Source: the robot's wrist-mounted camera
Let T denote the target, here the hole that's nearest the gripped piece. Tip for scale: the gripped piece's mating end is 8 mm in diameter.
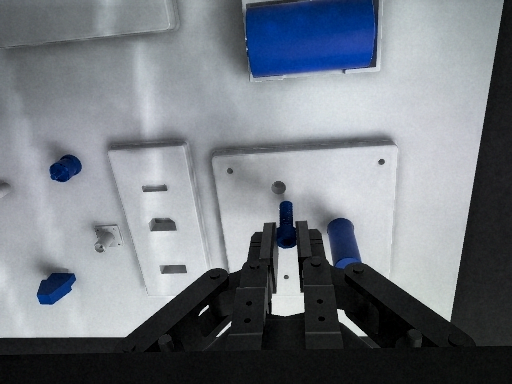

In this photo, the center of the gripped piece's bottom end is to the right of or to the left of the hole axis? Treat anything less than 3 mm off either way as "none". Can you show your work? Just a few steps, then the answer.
Leading end at (285, 204), hole at (278, 187)
Gap along the axis ≈ 5.8 mm
Pushed straight in, it lands at (286, 200)
Its miss has a component of 8.4 px right
Scale that way ≈ 1.6 px/mm
Offset = 8.4 / 1.6 = 5.2 mm
=> Right
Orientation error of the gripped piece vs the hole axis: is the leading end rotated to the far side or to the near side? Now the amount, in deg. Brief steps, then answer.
If it were straight, the gripped piece would be seen about 28° from end-on
It's seen about 49° from end-on
Its rear end leans 49 - 28 = 21° to the far side, so its leading end points to the near side
=> 21° to the near side
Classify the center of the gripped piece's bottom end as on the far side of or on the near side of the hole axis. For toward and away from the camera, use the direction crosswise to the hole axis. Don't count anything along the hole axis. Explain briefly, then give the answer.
Leading end at (285, 204), hole at (278, 187)
Gap along the axis ≈ 5.8 mm
Pushed straight in, it lands at (286, 200)
Its miss has a component of 12.0 px to the far side
Scale that way ≈ 1.43 px/mm
Offset = 12.0 / 1.43 = 8.4 mm
=> Far side
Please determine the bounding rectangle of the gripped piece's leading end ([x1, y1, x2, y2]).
[279, 200, 292, 208]
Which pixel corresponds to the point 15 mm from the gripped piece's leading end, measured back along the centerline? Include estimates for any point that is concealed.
(286, 224)
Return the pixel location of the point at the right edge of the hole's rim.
(285, 188)
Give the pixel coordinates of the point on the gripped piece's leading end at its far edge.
(285, 208)
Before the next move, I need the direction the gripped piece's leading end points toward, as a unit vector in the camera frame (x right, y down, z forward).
[0.04, -0.74, 0.67]
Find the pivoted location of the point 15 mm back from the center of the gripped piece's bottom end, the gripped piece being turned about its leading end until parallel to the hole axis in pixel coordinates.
(285, 216)
